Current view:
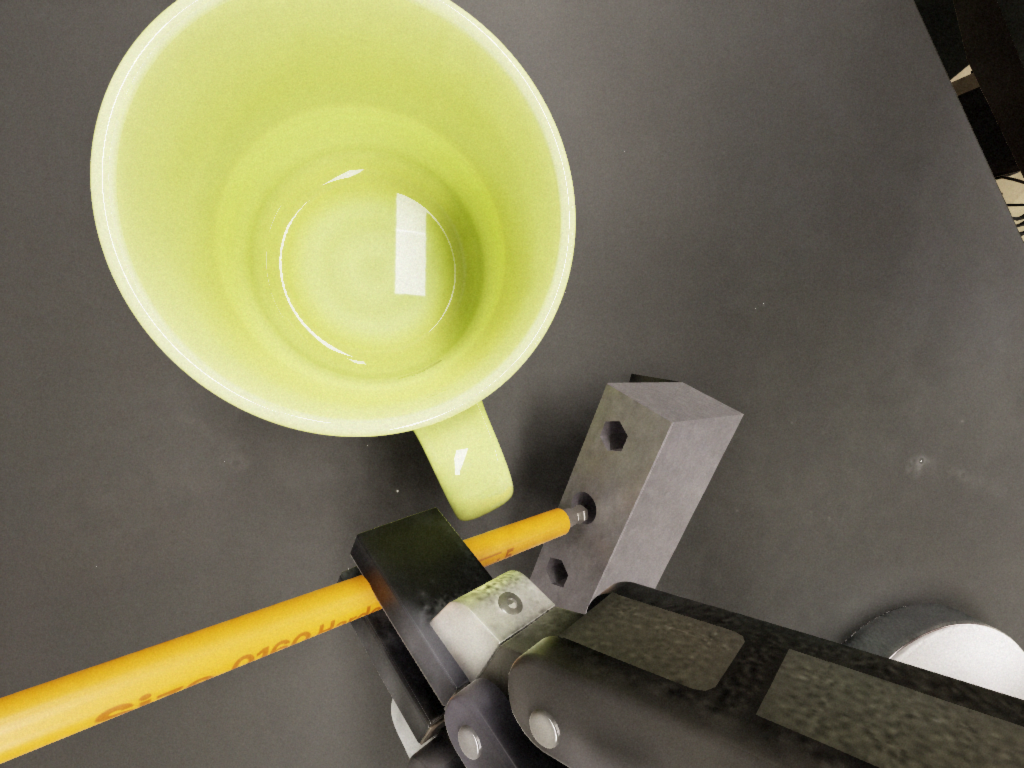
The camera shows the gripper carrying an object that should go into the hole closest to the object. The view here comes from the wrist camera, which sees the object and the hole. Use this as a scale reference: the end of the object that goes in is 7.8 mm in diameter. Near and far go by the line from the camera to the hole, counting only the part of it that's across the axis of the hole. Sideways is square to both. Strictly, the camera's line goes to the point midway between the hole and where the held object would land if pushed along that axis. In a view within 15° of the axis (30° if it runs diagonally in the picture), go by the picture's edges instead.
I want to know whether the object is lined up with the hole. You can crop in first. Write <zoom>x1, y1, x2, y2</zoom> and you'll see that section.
<zoom>510, 460, 620, 570</zoom>
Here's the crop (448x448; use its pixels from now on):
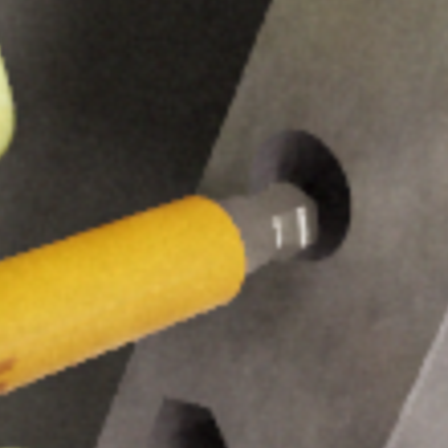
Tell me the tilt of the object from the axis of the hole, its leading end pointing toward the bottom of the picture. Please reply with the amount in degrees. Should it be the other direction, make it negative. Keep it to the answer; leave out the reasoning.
-3
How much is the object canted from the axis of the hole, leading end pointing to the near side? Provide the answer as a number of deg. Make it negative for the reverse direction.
-1
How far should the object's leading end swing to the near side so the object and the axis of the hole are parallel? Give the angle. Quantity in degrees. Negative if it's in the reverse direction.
1
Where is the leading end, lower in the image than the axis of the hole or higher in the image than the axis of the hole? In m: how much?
0.001 m lower
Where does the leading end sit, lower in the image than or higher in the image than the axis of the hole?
Lower
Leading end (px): (298, 214)
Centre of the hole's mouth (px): (299, 195)
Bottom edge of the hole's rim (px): (319, 261)
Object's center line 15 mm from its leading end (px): (169, 263)
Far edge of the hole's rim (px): (252, 208)
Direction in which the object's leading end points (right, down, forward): [0.72, -0.05, 0.70]
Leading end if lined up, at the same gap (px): (295, 196)
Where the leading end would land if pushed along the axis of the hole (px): (302, 213)
